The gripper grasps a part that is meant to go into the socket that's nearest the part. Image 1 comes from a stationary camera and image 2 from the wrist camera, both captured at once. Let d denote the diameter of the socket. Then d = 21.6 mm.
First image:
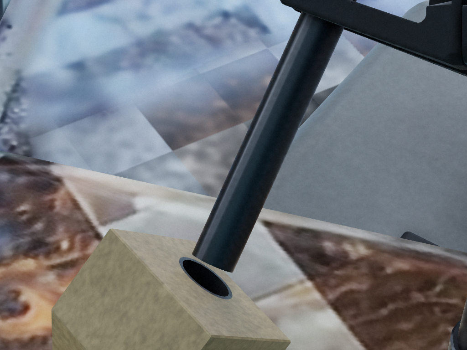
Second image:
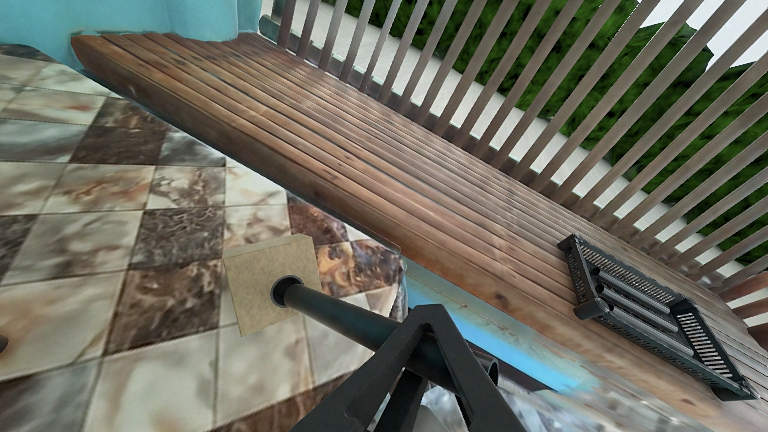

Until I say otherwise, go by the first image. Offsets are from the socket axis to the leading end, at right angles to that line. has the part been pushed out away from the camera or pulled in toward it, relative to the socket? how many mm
pushed out away from the camera, 4.2 mm
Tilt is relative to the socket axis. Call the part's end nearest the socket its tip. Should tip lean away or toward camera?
away
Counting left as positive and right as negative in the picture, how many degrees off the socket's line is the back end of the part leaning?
12°
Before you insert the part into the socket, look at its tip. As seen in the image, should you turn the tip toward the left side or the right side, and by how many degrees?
The left side, 12 degrees
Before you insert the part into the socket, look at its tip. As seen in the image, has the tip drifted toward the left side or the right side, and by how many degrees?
The right side, 12 degrees
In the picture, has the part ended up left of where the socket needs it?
Yes
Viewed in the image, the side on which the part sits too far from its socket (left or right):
Left
